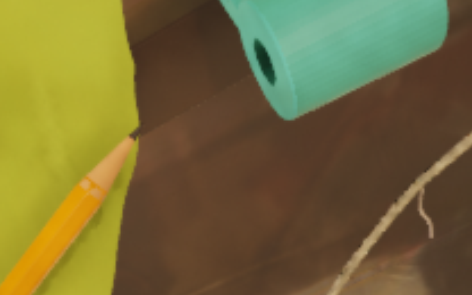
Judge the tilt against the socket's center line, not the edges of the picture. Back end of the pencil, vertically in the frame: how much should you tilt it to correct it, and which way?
27°, up

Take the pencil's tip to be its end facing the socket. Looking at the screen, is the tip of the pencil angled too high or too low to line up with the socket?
Too high
